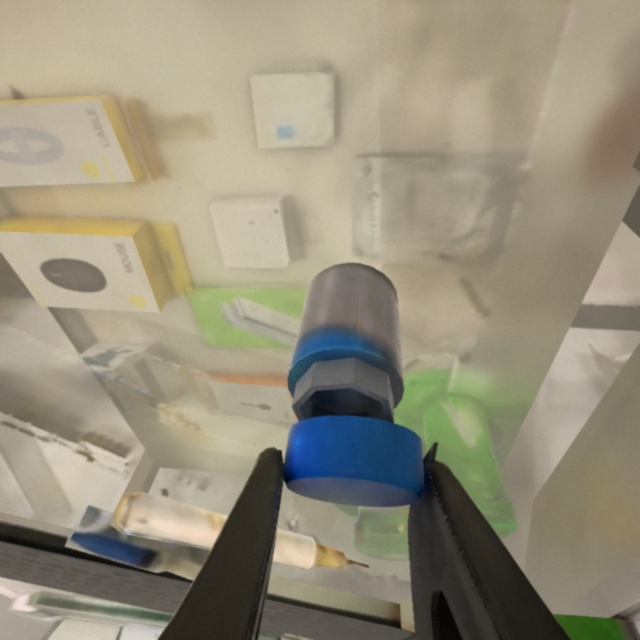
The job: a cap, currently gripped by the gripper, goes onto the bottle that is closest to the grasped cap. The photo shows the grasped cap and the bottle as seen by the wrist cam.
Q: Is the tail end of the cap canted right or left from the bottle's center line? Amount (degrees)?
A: 0°
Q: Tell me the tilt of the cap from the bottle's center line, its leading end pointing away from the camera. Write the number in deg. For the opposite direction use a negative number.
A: -14
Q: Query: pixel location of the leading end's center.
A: (354, 440)
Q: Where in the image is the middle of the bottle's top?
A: (342, 416)
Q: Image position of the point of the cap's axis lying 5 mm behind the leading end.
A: (352, 466)
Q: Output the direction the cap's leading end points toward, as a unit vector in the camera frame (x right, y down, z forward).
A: [0.10, -0.82, 0.57]
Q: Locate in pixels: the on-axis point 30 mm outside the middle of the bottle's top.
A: (329, 594)
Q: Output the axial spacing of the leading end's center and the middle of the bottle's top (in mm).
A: 3.7
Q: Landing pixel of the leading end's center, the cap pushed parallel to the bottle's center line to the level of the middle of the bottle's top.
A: (354, 424)
